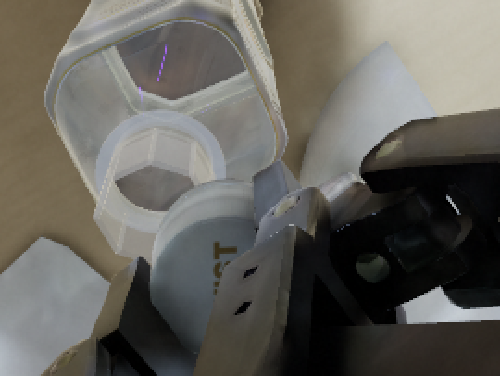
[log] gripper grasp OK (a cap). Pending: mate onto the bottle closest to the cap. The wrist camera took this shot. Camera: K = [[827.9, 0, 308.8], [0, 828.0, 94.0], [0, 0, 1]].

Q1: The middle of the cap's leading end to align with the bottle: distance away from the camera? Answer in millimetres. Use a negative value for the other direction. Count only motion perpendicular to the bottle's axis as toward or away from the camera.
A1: -5

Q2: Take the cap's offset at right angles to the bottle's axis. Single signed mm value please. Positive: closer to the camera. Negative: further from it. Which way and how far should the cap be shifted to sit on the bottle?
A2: 5

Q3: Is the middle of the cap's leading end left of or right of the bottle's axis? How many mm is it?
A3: 16 mm right

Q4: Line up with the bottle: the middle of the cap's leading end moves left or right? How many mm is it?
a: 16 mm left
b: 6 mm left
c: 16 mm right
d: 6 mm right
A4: a

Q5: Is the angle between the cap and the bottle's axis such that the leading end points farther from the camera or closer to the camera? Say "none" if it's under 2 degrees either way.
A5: Farther

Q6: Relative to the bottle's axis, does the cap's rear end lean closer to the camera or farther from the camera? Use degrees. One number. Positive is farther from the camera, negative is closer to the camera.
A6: -11

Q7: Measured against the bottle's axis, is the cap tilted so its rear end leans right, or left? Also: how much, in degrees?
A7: 1 degree left

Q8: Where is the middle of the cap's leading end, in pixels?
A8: (225, 249)

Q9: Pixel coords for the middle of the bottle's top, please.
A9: (154, 214)

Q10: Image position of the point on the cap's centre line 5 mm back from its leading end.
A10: (225, 257)

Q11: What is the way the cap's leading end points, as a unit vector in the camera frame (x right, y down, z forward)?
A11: [-0.10, -0.16, 0.98]

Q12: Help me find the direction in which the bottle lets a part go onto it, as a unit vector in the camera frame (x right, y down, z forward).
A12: [-0.10, -0.34, 0.93]

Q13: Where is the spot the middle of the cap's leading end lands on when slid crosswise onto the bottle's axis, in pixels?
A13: (152, 227)

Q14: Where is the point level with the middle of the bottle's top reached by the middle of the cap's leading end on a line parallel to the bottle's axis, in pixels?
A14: (225, 235)

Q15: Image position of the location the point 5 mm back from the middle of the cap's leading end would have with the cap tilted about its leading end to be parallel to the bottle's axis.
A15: (225, 261)
